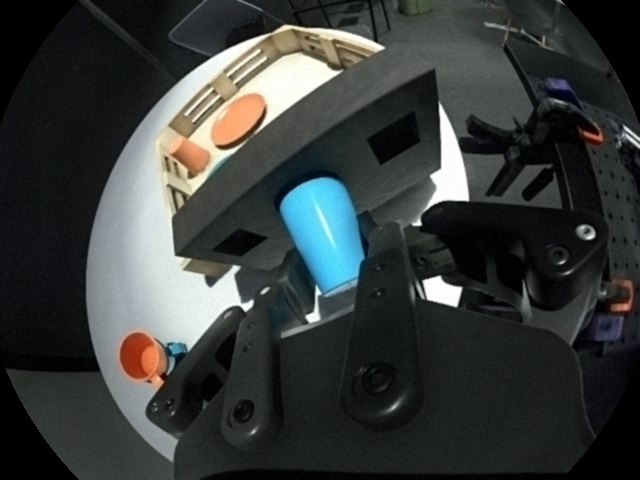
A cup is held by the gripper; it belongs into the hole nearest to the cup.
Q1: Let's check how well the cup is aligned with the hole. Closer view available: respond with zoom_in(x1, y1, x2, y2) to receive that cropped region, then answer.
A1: zoom_in(200, 130, 380, 310)
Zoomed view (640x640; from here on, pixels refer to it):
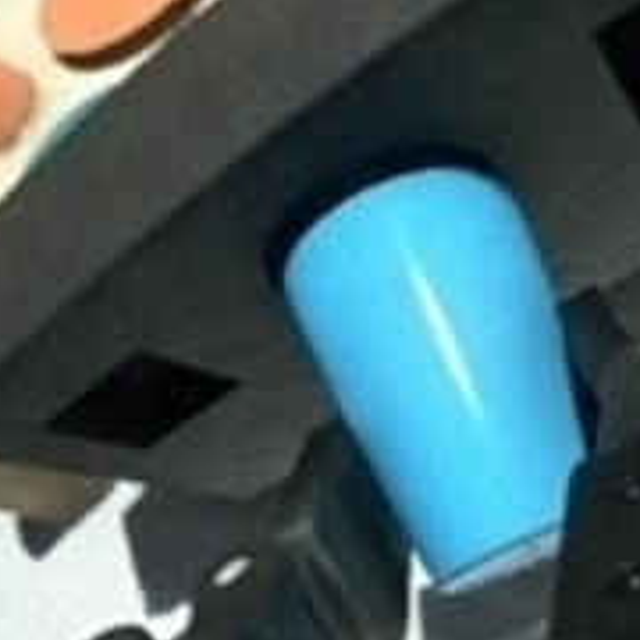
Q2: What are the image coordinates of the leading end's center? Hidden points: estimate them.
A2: (402, 249)
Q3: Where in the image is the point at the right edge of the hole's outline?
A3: (503, 181)
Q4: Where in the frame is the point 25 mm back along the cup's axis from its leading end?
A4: (460, 380)
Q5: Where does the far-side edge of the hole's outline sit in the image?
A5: (412, 287)
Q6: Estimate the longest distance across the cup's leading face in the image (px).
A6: 249
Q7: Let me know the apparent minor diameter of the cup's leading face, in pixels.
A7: 126
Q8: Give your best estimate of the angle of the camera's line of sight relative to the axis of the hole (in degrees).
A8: 57
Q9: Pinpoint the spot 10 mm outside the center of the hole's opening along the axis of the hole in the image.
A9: (408, 281)
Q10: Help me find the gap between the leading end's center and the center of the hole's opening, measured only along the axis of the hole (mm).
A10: 2.9
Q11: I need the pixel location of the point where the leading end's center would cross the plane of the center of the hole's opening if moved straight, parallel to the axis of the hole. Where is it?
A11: (396, 236)
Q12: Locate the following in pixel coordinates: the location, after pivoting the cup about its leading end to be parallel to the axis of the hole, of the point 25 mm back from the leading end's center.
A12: (460, 379)
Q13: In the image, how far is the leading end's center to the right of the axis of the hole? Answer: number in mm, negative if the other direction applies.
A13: +1.1
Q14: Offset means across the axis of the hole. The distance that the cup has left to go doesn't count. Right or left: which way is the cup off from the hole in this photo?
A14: It's off to the right.
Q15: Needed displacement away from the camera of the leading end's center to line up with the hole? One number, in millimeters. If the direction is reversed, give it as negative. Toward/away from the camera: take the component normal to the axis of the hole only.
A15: -2.2
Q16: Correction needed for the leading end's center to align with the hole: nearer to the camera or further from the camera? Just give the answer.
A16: nearer
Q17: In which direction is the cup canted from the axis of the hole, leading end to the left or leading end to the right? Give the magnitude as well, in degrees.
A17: 0°
